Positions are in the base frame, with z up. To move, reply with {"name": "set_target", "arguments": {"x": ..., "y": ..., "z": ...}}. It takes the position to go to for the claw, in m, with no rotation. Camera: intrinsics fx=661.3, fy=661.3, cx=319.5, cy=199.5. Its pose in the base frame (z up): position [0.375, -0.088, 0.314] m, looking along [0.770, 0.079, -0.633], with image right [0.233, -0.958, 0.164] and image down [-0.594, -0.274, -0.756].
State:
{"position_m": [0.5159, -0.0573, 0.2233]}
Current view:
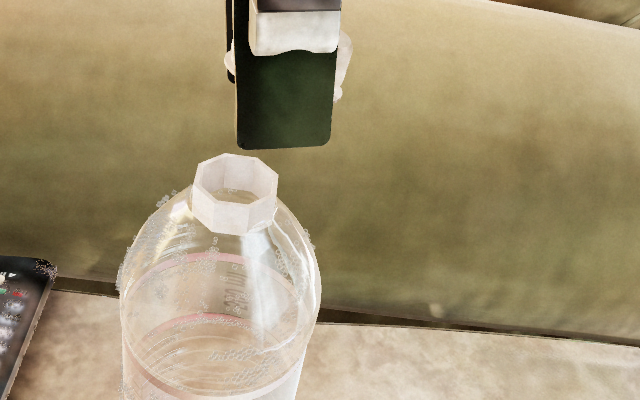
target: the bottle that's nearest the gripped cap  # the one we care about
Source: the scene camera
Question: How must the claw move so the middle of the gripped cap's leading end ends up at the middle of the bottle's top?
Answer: {"name": "set_target", "arguments": {"x": 0.5166, "y": -0.0483, "z": 0.1873}}
